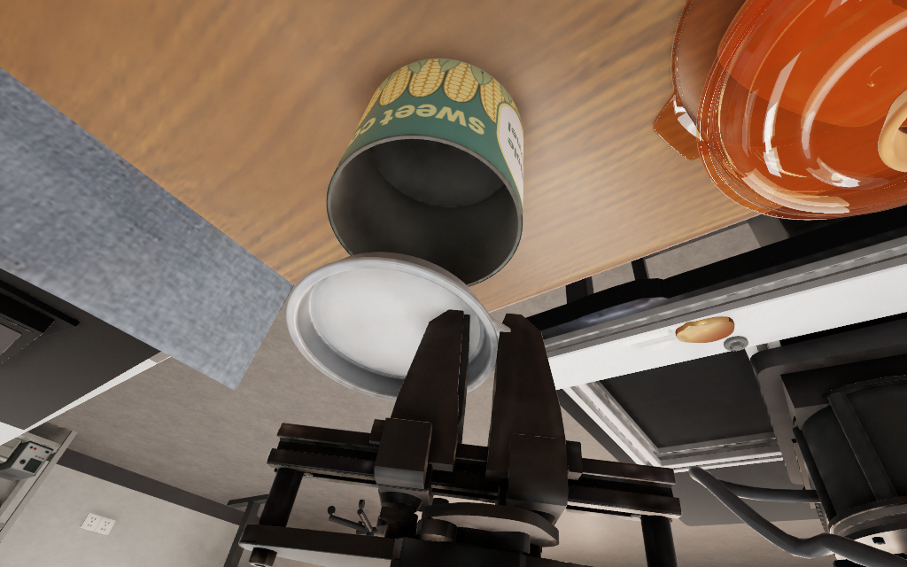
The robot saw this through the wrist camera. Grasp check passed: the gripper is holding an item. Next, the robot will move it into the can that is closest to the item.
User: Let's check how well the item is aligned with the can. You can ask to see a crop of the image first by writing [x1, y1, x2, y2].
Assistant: [260, 40, 610, 390]
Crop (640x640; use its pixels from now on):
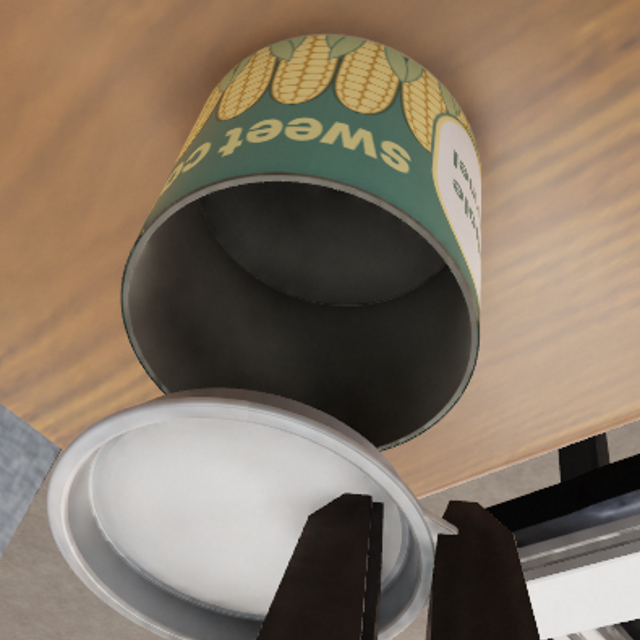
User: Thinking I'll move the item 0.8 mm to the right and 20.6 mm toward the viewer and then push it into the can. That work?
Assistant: No. Tilt the item's tail end 5 deg away from the viewer, pivoting on its leading end. Then make that move, and push it straight in.
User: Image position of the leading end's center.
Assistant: [251, 517]
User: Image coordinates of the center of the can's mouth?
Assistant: [299, 337]
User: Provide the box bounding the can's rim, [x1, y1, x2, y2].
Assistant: [130, 181, 470, 452]
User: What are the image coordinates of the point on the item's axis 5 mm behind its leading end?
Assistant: [245, 538]
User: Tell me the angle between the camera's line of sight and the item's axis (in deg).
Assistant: 50 deg
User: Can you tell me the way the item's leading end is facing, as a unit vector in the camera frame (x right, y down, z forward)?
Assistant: [0.12, -0.67, 0.73]
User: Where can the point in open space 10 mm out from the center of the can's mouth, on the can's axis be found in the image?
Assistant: [290, 375]
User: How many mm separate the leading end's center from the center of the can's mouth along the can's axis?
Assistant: 26.4 mm
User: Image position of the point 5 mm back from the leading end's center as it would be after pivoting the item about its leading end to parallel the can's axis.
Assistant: [245, 540]
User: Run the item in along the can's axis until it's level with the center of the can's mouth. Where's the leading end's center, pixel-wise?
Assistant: [276, 412]
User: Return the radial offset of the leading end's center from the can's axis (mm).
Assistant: 20.6 mm
